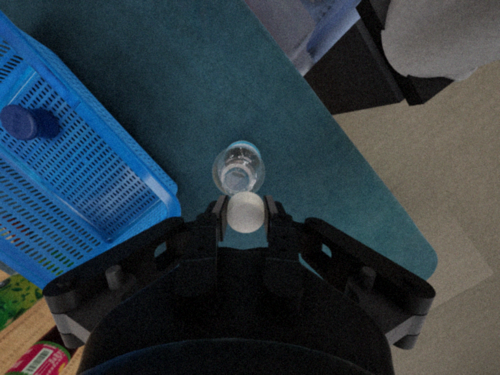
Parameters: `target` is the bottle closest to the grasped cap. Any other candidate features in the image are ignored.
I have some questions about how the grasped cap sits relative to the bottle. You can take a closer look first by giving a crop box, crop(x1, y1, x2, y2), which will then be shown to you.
crop(200, 160, 300, 260)
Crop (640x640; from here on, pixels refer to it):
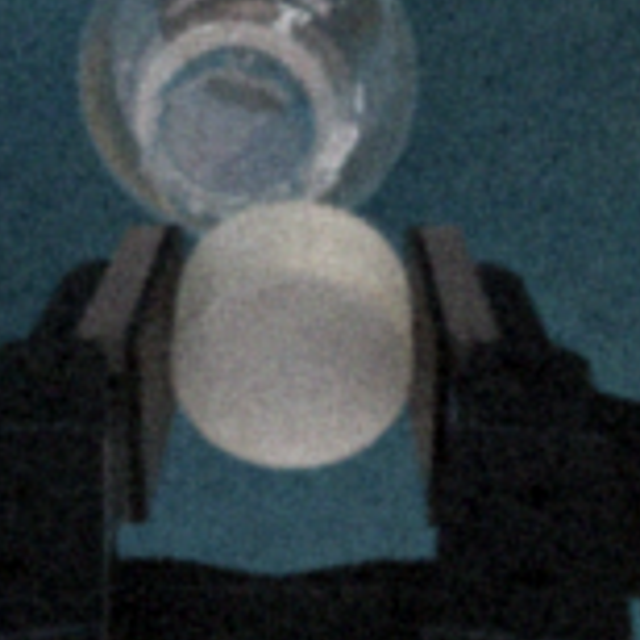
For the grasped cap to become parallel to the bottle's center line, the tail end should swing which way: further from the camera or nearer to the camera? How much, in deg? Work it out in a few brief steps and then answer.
Leading end at [294, 303]
10 mm back along its center line: [292, 345]
If it were straight, that would be at [292, 335]
The difference has a component of 9.4 px further from the camera
At about 7.3 px/mm, that's 9.4 / 7.3 = 1.3 mm
Its tail end leans asin(1.3 / 10) = 7° that way, so its leading end points nearer to the camera
Final answer: nearer, 7°
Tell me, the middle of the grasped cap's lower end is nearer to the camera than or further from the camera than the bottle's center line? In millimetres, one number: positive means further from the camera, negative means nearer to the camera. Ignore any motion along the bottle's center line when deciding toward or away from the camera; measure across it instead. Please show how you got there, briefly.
Leading end at [294, 303], bottle at [227, 154]
Gap along the axis ≈ 14.8 mm
Pushed straight on, it lands at [297, 261]
Its miss has a component of 95.2 px further from the camera
Scale that way ≈ 6.6 px/mm
Offset = 95.2 / 6.6 = 14.4 mm
Final answer: +14.4
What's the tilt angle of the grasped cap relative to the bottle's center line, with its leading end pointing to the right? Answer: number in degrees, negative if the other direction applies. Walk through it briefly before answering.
Leading end at [294, 303]
10 mm back along its center line: [292, 345]
If it were straight, that would be at [292, 335]
The difference has a component of 1.7 px to the right
At about 7.96 px/mm, that's 1.7 / 7.96 = 0.2 mm
Its tail end leans asin(0.2 / 10) = 1° that way, so its leading end points to the left
Final answer: -1
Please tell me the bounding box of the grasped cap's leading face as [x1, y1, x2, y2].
[179, 199, 409, 398]
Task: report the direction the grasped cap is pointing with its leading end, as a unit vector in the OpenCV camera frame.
[0.00, -0.42, 0.91]
